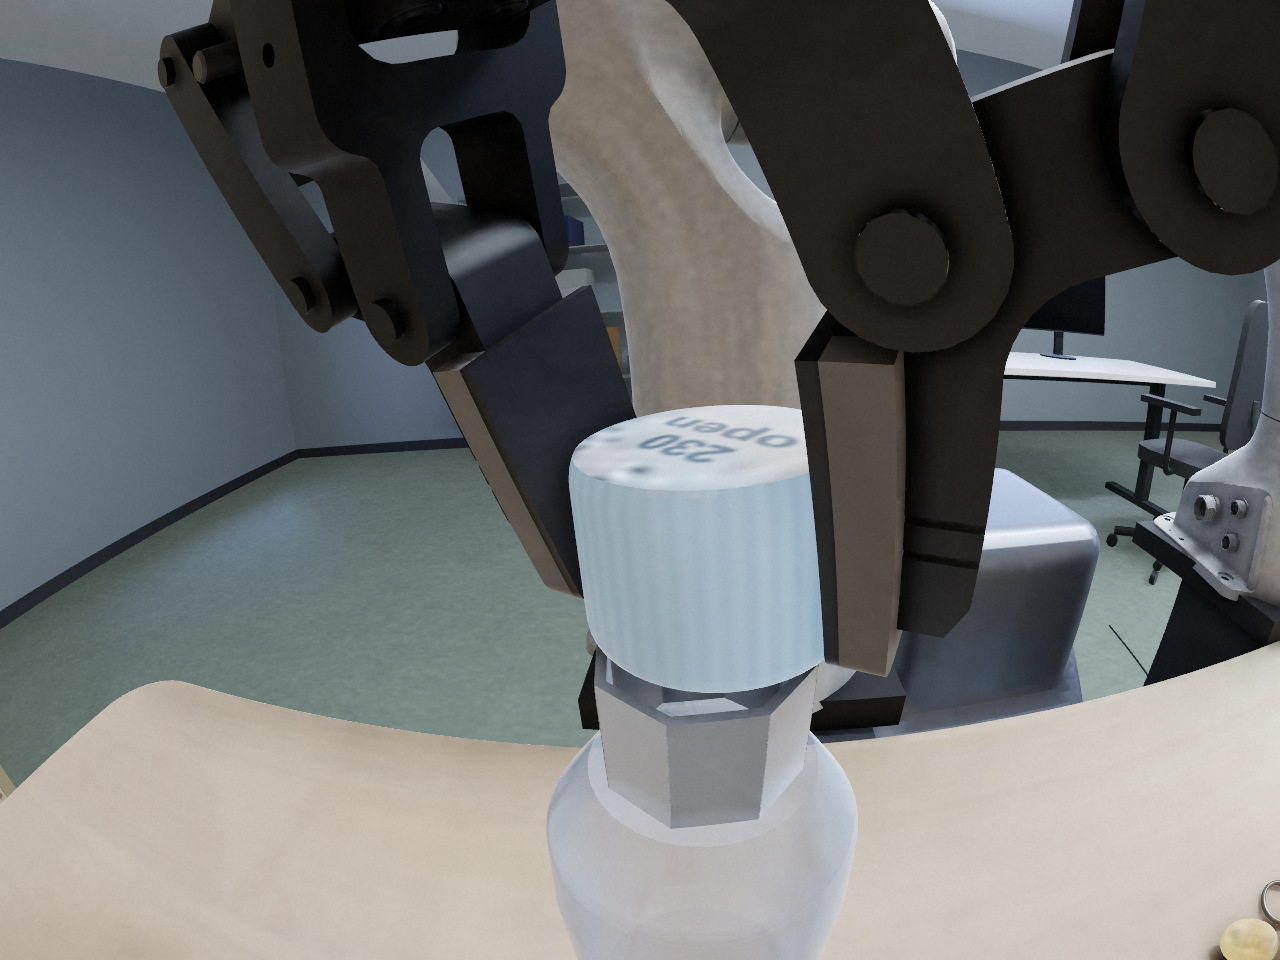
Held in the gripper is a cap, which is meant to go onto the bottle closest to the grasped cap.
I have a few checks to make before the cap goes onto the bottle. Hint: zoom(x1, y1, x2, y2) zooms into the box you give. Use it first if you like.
zoom(550, 360, 980, 790)
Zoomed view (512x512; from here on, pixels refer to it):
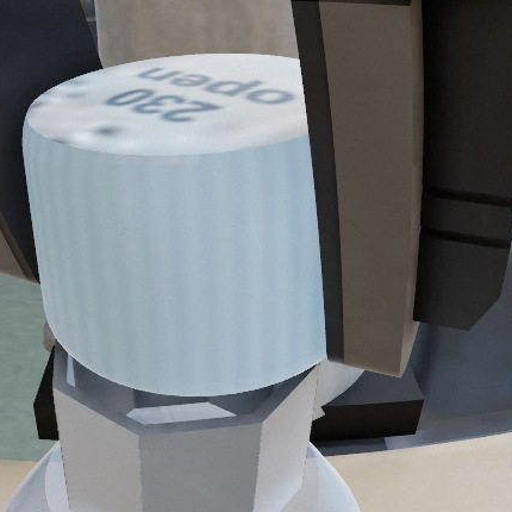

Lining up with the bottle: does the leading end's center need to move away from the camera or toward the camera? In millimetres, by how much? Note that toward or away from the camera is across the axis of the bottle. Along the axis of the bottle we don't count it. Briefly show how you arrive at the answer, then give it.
Leading end at x=204, y=293, bottle at x=182, y=345
Gap along the axis ≈ 3.7 mm
Pushed straight on, it lands at x=204, y=322
Its miss has a component of 22.6 px away from the camera
Scale that way ≈ 5.24 px/mm
Offset = 22.6 / 5.24 = 4.3 mm
Answer: Toward, 4.3 mm

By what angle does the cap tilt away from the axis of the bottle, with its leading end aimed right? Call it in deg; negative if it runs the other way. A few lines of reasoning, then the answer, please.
Leading end at x=204, y=293
20 mm back along its center line: x=194, y=115
If it were straight, that would be at x=203, y=112
The difference has a component of 9.5 px left
At about 10.49 px/mm, that's 9.5 / 10.49 = 0.9 mm
Its rear end leans asin(0.9 / 20) = 3° that way, so its leading end points right
Answer: 3

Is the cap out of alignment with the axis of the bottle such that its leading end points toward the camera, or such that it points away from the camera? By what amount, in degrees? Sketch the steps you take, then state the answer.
If it were straight, the cap would be seen about 59° from end-on
It's seen about 56° from end-on
Its rear end leans 59 - 56 = 3° toward the camera, so its leading end points away from the camera
Answer: Away, 3°
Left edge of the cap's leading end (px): x=49, y=298
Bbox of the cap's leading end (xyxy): [46, 220, 363, 401]
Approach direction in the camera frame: [0.06, 0.95, 0.31]
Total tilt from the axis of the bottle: 4°
